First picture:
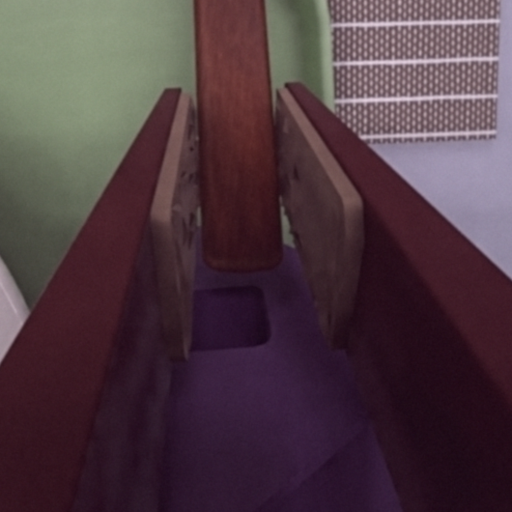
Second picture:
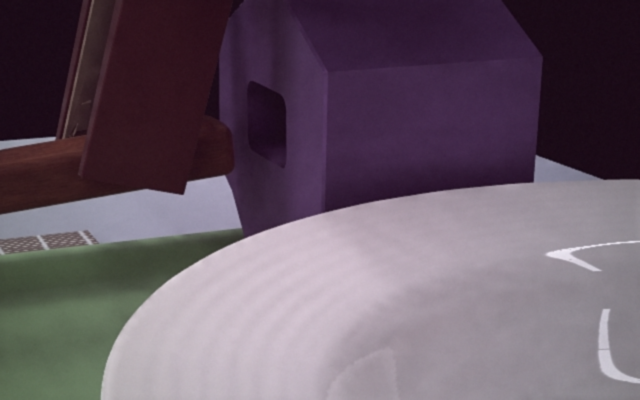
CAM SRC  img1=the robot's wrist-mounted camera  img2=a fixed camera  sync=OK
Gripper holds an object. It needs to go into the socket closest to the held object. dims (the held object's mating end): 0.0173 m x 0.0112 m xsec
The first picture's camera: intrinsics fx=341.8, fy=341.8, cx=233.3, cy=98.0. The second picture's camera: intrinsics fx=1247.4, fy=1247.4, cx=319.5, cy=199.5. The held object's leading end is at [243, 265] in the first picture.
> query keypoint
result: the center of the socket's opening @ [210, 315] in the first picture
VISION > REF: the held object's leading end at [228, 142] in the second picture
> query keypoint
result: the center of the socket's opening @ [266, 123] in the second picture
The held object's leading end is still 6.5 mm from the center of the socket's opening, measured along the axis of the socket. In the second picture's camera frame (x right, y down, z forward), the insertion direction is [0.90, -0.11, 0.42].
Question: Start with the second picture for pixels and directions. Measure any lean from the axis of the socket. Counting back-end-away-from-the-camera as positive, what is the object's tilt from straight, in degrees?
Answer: 2.8 degrees
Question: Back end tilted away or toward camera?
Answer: away
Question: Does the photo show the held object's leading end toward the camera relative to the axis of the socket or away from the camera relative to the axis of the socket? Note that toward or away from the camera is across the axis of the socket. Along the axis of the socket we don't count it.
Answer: away
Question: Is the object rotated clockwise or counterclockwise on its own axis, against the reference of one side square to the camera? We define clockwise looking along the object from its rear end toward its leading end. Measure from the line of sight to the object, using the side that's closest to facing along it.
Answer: clockwise
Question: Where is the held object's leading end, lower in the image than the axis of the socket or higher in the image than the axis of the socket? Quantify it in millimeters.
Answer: lower, 3.5 mm
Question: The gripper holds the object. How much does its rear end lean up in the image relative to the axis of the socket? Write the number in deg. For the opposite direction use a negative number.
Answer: -4.5
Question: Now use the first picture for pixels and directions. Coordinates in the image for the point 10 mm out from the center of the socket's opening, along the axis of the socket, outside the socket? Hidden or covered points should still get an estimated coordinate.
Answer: [206, 267]
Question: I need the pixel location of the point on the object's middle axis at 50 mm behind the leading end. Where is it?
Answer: [231, 31]
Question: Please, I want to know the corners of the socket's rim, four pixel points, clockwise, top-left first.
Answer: [161, 292], [264, 284], [273, 345], [141, 355]
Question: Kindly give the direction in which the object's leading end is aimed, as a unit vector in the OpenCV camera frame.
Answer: [0.05, 1.00, 0.00]
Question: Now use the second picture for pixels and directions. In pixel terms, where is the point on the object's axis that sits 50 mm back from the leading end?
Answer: [16, 179]
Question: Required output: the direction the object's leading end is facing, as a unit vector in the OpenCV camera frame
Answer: [0.91, -0.18, 0.37]
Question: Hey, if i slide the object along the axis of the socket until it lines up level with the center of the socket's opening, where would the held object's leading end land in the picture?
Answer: [254, 139]
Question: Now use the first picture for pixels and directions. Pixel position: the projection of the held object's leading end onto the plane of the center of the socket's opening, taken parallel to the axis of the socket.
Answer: [245, 294]
